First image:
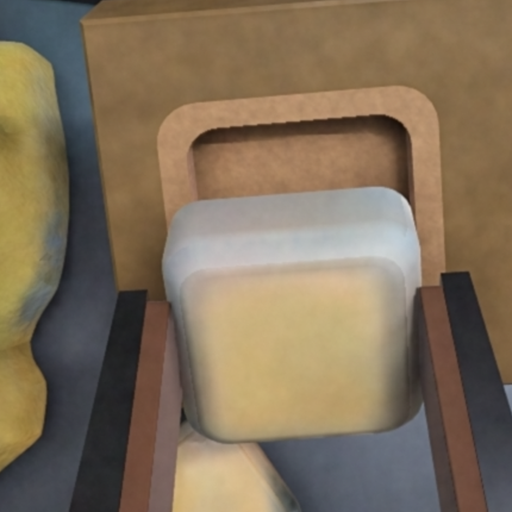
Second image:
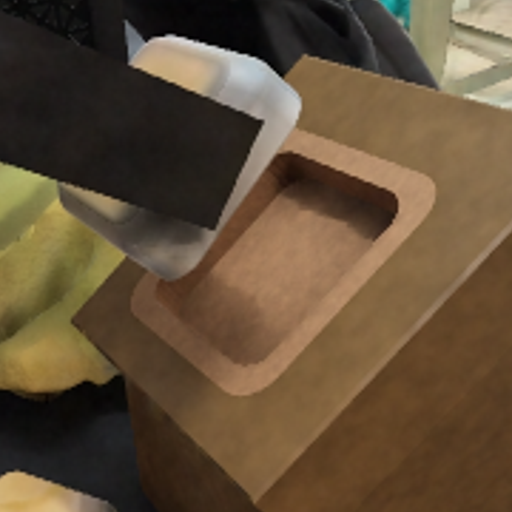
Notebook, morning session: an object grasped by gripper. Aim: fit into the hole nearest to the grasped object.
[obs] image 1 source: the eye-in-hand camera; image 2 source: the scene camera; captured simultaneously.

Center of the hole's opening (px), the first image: [305, 226]
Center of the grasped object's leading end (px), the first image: [296, 291]
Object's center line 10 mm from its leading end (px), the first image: [297, 338]
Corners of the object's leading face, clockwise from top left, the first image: [165, 198], [409, 180], [416, 376], [194, 391]
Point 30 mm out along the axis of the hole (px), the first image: [309, 321]
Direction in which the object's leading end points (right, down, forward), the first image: [0.00, -0.36, 0.93]
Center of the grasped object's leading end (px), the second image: [191, 171]
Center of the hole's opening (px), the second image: [265, 251]
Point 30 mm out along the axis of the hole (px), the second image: [166, 141]
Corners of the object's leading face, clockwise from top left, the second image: [201, 63], [317, 101], [180, 293], [91, 227]
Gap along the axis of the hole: 21.8 mm
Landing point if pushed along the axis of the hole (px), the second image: [260, 248]
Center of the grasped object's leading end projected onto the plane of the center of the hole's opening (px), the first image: [295, 226]

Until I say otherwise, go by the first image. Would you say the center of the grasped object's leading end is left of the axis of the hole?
Yes

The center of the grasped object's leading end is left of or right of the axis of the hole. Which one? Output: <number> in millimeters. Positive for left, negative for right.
1.6

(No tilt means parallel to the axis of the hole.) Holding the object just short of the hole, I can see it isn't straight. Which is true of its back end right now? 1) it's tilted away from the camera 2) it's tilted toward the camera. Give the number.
1

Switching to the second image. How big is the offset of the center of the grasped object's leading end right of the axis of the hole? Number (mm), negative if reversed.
-0.2

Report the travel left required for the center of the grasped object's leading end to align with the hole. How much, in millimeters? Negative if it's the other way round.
-0.2
